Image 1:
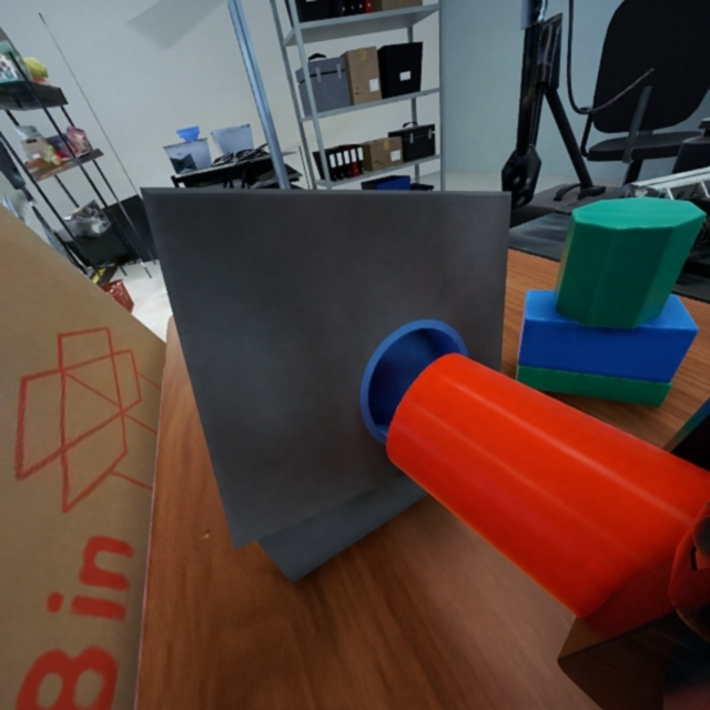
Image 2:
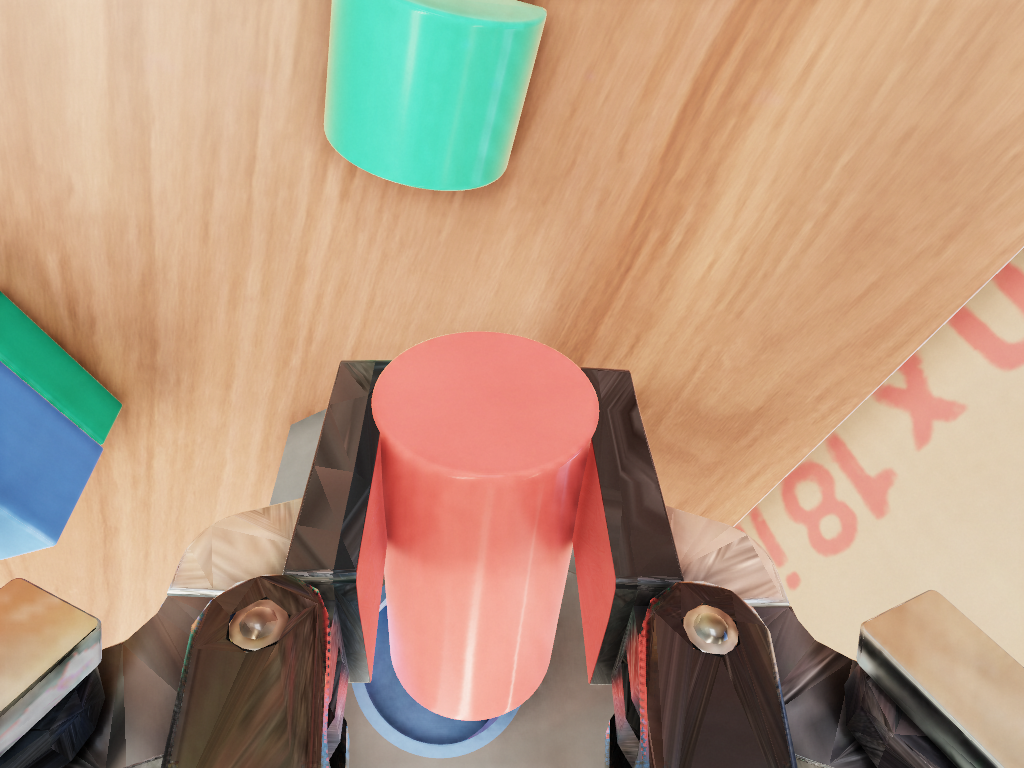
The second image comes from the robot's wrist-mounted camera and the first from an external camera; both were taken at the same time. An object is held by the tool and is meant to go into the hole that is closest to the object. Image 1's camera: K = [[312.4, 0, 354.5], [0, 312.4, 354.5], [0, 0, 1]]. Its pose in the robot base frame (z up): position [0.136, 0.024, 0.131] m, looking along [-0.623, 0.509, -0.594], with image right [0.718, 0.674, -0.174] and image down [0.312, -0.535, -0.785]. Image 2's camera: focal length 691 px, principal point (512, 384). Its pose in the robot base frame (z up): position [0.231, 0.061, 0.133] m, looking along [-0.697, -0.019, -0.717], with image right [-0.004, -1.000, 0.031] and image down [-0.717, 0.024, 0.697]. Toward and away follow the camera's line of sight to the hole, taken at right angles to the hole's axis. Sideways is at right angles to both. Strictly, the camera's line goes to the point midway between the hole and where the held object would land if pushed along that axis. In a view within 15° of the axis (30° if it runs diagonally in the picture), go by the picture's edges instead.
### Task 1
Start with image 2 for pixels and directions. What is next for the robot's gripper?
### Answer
Swing the object's rear end 10 degrees right and 19 degrees down in the image, pivoting on its leading end. Move the object 4.0 mm left and 1.2 mm down in the image. Then slide it straight in.
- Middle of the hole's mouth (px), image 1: (419, 386)
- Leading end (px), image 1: (427, 408)
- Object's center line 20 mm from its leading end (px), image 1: (509, 461)
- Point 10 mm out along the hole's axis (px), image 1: (447, 400)
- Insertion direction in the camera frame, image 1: [-0.45, -0.23, 0.86]
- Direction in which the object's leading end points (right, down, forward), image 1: [-0.68, -0.42, 0.61]
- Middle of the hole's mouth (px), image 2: (443, 654)
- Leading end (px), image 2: (471, 641)
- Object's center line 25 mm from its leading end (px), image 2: (476, 560)
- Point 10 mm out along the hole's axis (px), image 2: (452, 644)
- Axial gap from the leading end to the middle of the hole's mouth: 7.2 mm
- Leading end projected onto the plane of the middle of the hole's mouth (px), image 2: (463, 649)
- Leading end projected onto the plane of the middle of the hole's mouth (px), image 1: (409, 398)
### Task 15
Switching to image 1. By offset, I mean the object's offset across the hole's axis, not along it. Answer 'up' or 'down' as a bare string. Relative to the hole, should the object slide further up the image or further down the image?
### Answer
up
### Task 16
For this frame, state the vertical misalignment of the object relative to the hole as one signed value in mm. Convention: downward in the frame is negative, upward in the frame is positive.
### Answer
-4.0 mm
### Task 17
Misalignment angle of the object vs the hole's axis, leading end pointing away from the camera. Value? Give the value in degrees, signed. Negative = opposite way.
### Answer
-22
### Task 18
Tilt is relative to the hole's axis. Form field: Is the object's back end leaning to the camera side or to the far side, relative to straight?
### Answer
The back end leans 22° to the far side.
